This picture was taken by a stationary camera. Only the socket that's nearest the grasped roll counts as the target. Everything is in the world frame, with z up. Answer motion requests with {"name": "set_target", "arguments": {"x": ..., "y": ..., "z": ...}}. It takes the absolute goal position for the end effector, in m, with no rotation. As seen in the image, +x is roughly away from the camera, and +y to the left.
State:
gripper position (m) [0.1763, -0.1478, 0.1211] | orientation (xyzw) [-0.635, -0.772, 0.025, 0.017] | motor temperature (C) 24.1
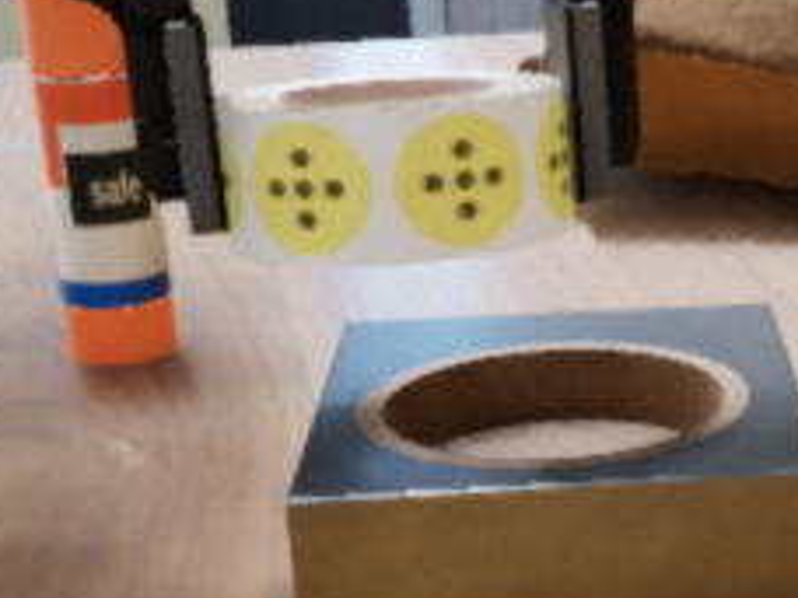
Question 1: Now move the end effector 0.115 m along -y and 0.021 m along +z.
{"name": "set_target", "arguments": {"x": 0.1763, "y": -0.2628, "z": 0.1421}}
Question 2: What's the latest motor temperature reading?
24.1 C
